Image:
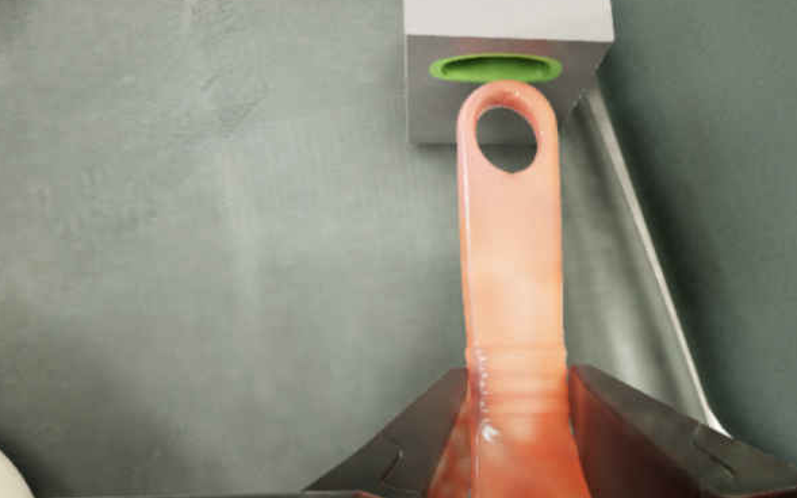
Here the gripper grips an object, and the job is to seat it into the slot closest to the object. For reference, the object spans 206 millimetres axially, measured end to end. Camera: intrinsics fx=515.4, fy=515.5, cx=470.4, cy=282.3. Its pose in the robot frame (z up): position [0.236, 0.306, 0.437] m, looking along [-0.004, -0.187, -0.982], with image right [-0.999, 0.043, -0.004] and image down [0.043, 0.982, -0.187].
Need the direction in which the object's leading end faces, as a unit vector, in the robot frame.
[0.01, -1.00, -0.04]
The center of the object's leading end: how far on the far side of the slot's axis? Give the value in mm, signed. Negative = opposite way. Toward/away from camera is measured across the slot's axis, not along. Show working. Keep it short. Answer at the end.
Leading end at (505, 85), slot at (496, 69)
Gap along the axis ≈ 2.1 mm
Pushed straight in, it lands at (504, 77)
Its miss has a component of 9.1 px to the far side
Scale that way ≈ 2.4 px/mm
Offset = 9.1 / 2.4 = 3.8 mm
So: 3.8
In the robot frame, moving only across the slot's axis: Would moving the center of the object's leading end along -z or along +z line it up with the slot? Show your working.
Move right ≈ -1.8 mm, along [-1.00, 0.00, 0.09]
Move to the far side ≈ -3.8 mm, along [-0.09, 0.00, -1.00]
z: -1.8 × 0.09 + -3.8 × -1.0 = 3.6 mm
So: +z
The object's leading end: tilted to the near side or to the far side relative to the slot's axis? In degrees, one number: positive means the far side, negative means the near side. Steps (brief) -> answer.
If it were straight, the object would be seen about 59° from end-on
It's seen about 56° from end-on
Its tail end leans 59 - 56 = 3° to the near side, so its leading end points to the far side
So: 3
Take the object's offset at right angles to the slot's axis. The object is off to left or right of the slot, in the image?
Right
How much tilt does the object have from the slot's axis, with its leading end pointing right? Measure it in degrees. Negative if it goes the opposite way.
-1
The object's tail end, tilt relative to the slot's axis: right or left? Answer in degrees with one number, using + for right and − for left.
1
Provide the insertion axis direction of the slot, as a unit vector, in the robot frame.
[0.00, -1.00, 0.00]
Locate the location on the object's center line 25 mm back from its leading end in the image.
(511, 180)
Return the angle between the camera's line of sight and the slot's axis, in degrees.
57
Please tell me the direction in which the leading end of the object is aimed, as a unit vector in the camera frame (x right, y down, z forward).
[-0.05, -0.97, 0.22]
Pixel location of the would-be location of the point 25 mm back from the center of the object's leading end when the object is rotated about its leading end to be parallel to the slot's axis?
(510, 181)
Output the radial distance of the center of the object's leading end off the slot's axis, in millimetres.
4.2
